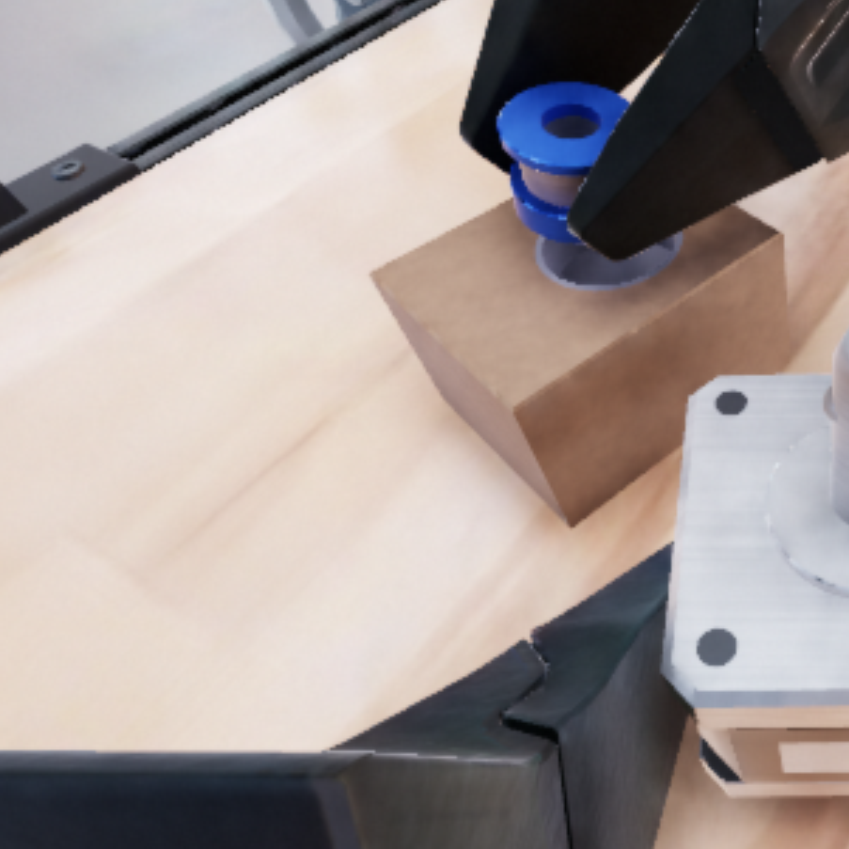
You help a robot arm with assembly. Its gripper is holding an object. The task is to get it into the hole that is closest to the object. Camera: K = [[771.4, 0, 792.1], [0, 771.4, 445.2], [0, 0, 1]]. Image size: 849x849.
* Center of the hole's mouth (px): (609, 241)
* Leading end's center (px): (581, 201)
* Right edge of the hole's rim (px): (675, 226)
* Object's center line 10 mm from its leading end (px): (574, 145)
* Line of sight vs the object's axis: 52 degrees
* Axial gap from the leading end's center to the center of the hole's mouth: 8 mm
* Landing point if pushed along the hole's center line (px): (593, 244)

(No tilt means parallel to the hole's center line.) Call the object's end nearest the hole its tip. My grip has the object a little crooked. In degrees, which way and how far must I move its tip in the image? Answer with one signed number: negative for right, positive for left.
-7°
